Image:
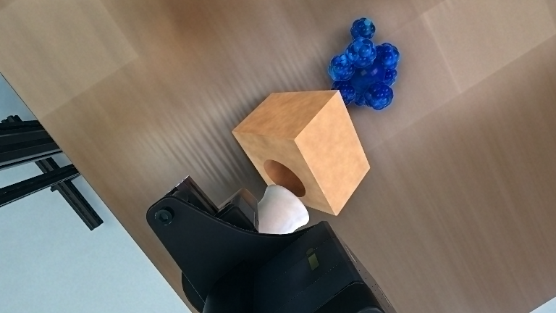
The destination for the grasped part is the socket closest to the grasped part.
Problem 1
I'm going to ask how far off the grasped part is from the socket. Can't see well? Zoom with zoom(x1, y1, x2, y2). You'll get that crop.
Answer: zoom(240, 150, 360, 270)
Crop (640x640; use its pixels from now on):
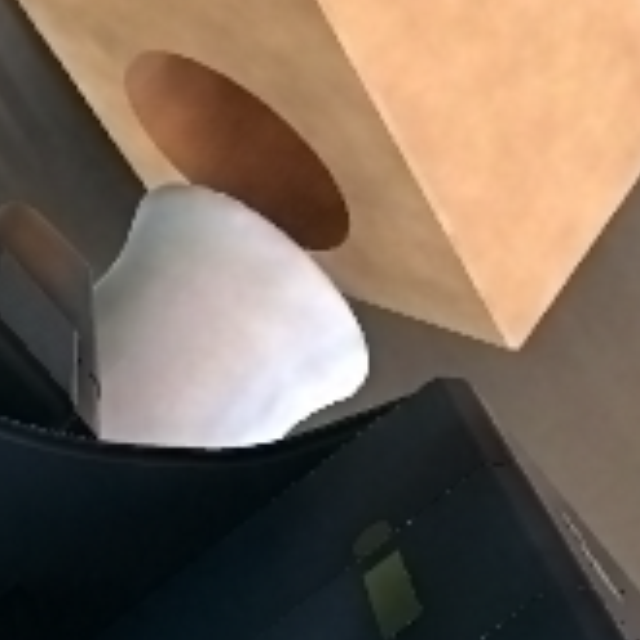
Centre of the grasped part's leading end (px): [252, 287]
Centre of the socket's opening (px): [233, 153]
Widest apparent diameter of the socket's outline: 280 px
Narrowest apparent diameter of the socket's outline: 109 px
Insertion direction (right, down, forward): [0.61, -0.67, 0.43]
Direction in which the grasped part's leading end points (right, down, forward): [0.62, -0.61, 0.50]
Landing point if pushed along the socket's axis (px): [309, 216]
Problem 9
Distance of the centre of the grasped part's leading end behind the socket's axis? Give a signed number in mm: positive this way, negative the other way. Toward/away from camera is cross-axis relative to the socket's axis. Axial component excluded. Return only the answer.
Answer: 0.0
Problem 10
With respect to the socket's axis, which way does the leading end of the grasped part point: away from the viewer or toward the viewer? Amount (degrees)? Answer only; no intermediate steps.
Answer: 4.8° away
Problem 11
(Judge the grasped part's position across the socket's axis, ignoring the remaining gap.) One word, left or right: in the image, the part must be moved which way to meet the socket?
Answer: left
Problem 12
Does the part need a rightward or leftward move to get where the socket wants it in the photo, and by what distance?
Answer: Leftward, 10.6 mm
